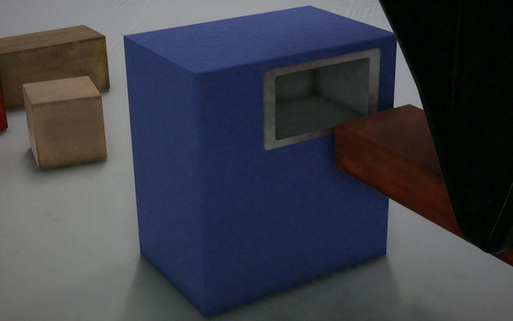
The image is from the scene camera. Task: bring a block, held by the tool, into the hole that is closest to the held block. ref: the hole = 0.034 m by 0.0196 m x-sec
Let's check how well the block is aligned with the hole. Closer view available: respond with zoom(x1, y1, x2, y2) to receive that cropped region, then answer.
zoom(200, 0, 500, 300)
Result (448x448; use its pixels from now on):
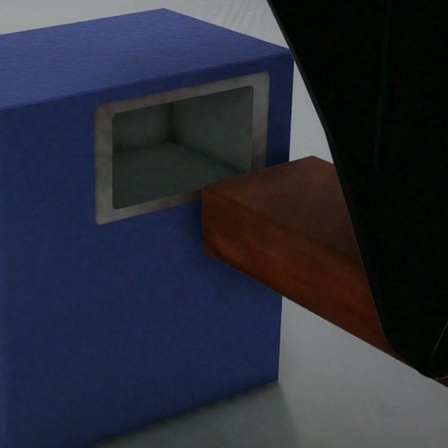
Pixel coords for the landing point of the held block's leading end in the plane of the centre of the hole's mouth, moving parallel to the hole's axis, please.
(239, 193)
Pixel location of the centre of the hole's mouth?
(184, 146)
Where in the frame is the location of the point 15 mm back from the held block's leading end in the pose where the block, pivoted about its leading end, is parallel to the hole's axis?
(305, 225)
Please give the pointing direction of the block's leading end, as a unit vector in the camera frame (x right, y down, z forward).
[-0.53, -0.33, 0.78]
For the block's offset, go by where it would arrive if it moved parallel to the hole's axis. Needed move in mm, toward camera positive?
19.0 mm
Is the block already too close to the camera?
No
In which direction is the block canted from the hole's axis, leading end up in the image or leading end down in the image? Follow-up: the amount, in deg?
0°
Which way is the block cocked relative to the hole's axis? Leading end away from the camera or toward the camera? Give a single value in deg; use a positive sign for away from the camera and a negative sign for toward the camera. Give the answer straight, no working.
0
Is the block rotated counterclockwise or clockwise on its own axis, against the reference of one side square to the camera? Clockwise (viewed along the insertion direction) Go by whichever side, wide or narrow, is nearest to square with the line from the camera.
Counterclockwise
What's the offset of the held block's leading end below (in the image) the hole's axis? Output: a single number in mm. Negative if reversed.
3.8
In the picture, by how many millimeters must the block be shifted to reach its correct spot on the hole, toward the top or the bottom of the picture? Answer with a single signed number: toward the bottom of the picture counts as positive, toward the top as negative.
-3.8 mm
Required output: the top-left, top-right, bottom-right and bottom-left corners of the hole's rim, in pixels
(111, 113), (254, 84), (250, 176), (112, 210)
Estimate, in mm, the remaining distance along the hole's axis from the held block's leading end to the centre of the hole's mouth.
5.7 mm
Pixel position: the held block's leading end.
(257, 202)
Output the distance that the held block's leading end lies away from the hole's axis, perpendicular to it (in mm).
19.4
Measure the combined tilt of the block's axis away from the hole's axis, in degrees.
0
